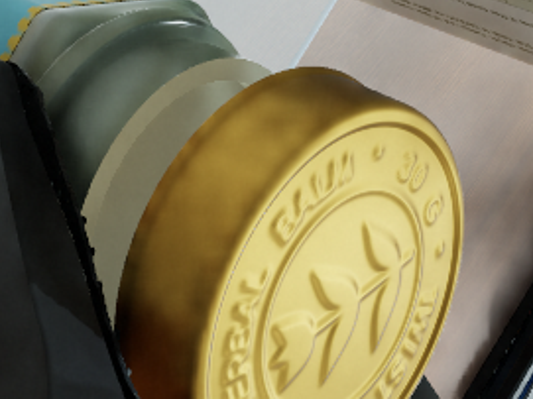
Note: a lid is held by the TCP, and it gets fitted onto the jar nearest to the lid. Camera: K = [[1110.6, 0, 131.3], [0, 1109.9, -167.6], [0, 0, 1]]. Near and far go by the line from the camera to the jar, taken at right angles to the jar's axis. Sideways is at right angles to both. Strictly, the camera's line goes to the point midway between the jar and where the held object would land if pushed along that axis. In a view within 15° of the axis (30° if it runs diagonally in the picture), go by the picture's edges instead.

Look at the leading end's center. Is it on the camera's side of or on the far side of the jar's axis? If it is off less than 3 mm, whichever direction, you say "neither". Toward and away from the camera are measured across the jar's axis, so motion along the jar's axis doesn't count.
neither

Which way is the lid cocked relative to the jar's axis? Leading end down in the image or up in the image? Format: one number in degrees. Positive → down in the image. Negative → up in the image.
-1

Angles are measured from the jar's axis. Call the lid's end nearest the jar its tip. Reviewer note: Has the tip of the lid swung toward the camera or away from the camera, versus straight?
The tip has swung 3° away from the camera.

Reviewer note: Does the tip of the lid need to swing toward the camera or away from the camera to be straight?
The tip needs to swing 3° toward the camera.
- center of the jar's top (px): (197, 217)
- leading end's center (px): (267, 256)
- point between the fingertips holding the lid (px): (140, 120)
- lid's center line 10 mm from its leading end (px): (343, 303)
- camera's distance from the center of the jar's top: 12.7 cm
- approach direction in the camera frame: [-0.67, -0.15, 0.73]
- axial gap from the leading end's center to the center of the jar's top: 0.010 m
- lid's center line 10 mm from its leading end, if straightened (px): (346, 302)
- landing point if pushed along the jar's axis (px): (198, 217)
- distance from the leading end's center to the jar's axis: 0.000 m
